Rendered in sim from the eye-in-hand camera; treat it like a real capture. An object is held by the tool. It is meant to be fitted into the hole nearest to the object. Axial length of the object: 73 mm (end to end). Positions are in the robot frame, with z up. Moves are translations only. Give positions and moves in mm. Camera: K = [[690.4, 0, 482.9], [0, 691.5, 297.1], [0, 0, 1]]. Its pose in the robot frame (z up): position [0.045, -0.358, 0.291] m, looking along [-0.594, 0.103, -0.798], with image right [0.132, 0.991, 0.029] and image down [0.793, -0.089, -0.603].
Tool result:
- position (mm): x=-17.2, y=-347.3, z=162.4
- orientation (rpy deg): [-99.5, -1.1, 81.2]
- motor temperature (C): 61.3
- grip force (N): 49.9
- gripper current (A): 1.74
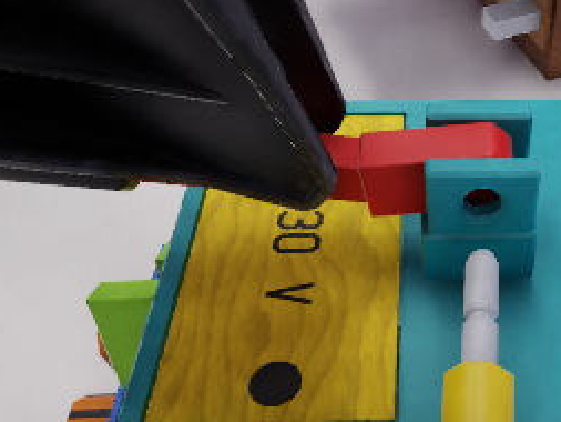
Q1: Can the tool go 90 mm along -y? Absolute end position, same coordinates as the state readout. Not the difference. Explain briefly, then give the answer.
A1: Now at x=-17.2, y=-347.3, z=162.4
Move by x=0.0, y=-90.0, z=0.0
x: -17.2 + 0.0 = -17.2
y: -347.3 - 90.0 = -437.3
z: 162.4 + 0.0 = 162.4
Final answer: x=-17.2, y=-437.3, z=162.4

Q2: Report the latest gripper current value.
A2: 1.74 A
